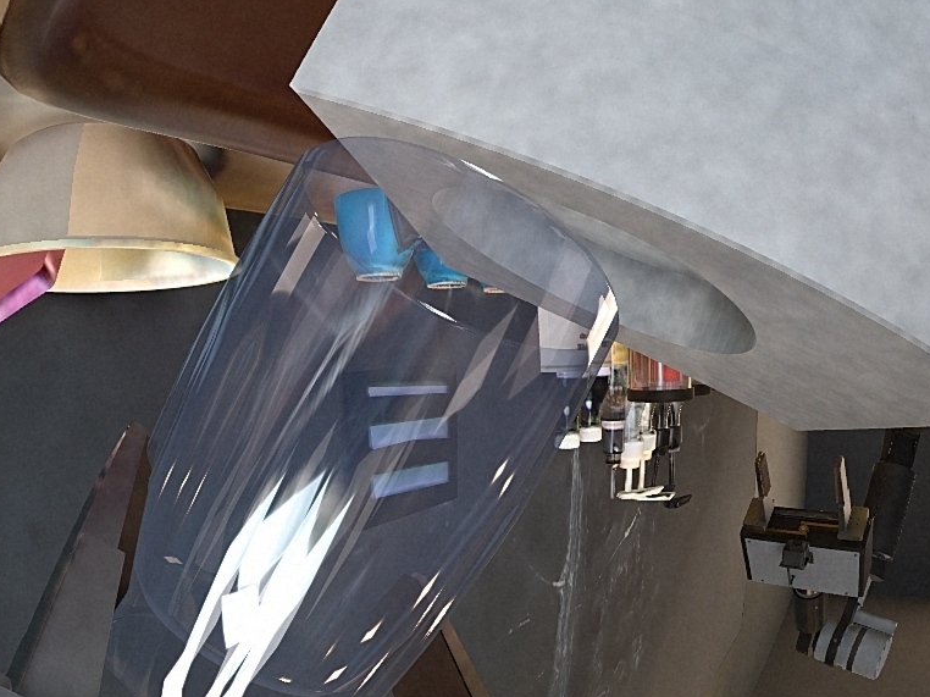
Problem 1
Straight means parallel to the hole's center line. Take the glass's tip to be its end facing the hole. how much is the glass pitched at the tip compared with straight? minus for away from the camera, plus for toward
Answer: -13.9°
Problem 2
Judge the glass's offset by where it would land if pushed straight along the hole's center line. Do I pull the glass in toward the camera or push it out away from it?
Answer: Push it out away from the camera, 9.4 mm.
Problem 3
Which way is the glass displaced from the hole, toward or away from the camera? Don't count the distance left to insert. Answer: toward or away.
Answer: toward
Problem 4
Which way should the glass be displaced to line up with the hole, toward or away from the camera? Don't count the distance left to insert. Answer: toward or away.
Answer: away
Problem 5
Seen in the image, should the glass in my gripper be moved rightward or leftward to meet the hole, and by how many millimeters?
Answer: Rightward, 30.4 mm
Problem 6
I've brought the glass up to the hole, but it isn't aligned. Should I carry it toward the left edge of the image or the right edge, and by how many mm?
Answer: The right edge, 30.4 mm
